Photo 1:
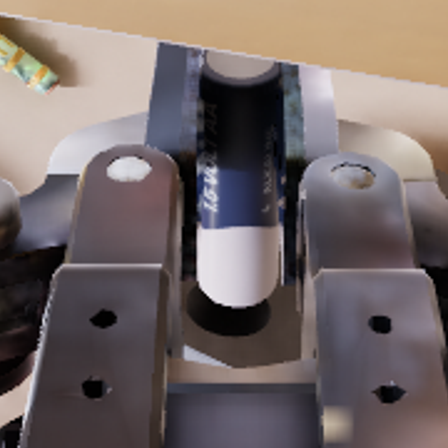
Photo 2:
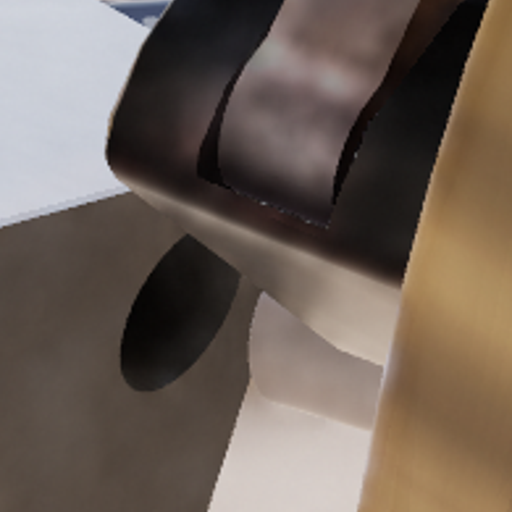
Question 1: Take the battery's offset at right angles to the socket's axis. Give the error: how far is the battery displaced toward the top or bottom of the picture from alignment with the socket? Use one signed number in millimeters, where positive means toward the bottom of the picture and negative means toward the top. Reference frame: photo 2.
-3.4 mm

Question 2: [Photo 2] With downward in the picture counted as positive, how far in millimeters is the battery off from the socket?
-3.4 mm

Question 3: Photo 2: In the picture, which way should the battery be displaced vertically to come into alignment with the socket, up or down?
Down

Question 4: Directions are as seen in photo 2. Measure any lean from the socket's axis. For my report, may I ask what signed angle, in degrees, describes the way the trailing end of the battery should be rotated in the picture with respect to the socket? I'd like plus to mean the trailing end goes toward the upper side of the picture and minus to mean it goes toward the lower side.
-12°

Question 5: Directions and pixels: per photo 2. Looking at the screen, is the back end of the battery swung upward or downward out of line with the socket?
upward

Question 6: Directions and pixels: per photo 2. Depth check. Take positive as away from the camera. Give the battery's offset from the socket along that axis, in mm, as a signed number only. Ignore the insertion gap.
-5.2

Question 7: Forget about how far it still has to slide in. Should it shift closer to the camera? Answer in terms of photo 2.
No

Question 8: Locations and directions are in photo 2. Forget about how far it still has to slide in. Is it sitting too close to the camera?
Yes
